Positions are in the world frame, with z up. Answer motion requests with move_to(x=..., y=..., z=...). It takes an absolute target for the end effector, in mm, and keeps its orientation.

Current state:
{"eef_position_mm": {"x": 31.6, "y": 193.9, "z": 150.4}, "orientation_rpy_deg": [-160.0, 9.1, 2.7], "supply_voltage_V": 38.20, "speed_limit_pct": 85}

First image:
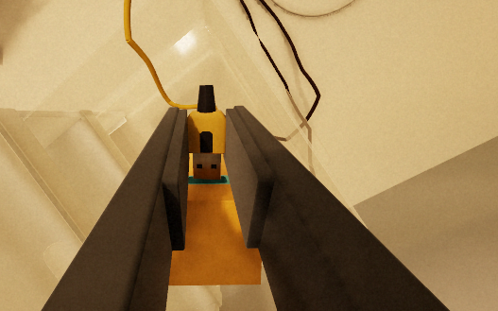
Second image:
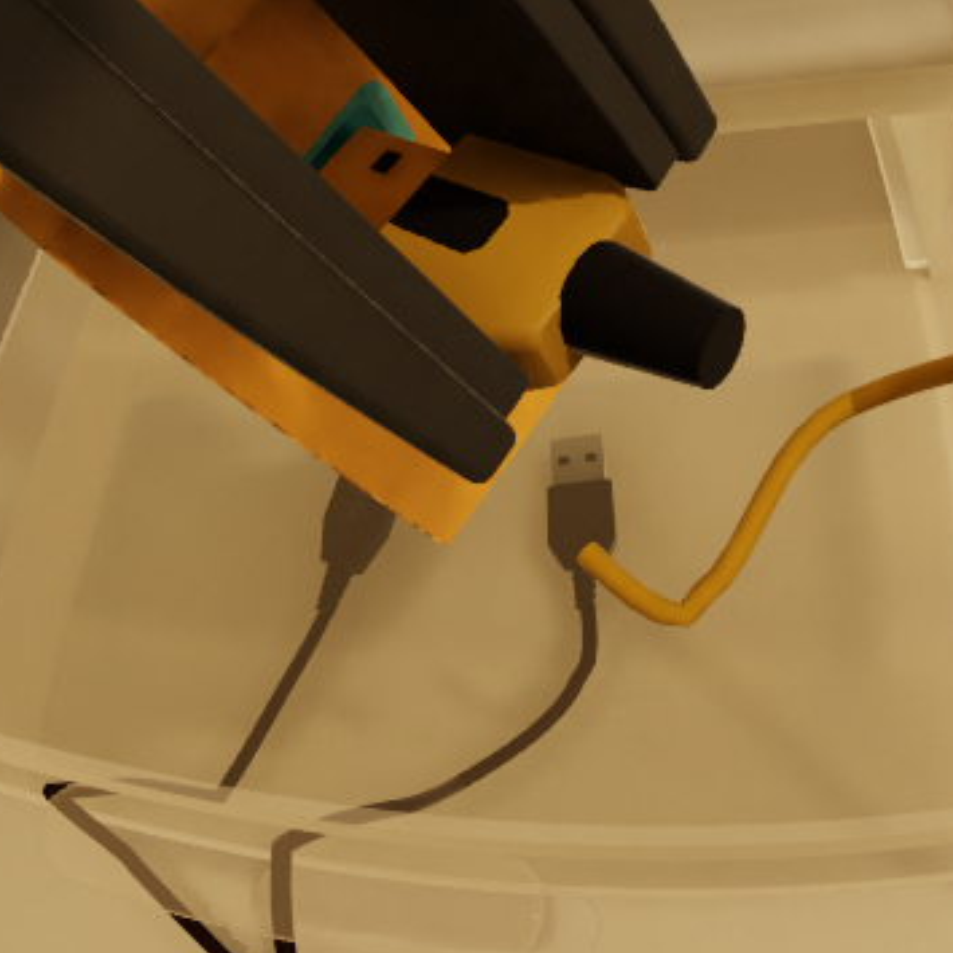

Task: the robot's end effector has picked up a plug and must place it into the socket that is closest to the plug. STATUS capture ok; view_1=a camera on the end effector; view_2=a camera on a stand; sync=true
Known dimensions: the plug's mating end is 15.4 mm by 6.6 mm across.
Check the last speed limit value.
85%
